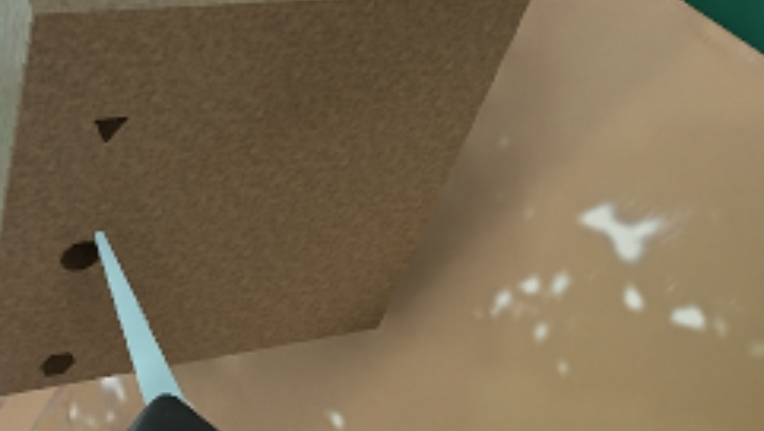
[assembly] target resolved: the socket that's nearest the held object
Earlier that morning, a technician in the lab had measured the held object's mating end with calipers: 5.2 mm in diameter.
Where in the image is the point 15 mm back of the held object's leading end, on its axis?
(130, 315)

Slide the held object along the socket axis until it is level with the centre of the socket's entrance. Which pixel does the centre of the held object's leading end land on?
(93, 219)

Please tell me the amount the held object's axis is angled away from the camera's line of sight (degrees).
52

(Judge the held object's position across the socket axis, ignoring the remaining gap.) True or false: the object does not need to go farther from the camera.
False

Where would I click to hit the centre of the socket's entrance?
(81, 256)

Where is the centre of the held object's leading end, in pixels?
(99, 234)

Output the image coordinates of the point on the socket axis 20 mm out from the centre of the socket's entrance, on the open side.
(120, 364)
